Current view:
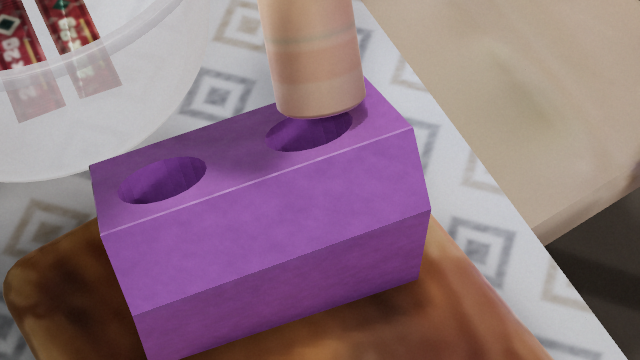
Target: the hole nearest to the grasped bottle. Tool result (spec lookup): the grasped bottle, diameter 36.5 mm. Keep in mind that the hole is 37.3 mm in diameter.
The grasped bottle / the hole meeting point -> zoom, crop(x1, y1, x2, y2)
crop(220, 0, 440, 220)
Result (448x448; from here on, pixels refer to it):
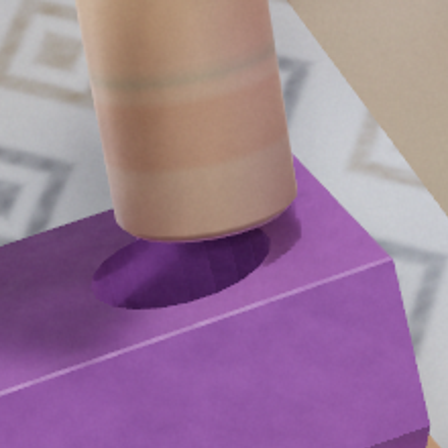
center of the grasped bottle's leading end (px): (208, 216)
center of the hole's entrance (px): (180, 263)
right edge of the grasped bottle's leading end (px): (294, 200)
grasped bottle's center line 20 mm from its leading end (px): (192, 120)
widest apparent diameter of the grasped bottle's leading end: 172 px
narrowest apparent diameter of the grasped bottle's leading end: 49 px
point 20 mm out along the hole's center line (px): (155, 174)
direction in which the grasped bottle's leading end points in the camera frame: [0.16, 0.92, 0.35]
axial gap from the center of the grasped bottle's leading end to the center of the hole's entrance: 8.4 mm
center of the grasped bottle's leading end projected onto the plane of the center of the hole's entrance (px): (218, 253)

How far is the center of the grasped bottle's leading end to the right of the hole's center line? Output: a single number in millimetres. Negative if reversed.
+8.1

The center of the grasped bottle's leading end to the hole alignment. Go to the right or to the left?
left

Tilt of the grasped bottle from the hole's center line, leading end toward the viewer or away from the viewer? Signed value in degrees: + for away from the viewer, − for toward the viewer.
-6.7

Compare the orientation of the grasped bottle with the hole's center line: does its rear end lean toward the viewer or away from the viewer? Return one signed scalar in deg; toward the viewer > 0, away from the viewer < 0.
-6.7

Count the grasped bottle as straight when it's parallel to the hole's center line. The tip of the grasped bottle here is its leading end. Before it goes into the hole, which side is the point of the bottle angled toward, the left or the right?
It's angled toward the left.

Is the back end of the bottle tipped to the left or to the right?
right
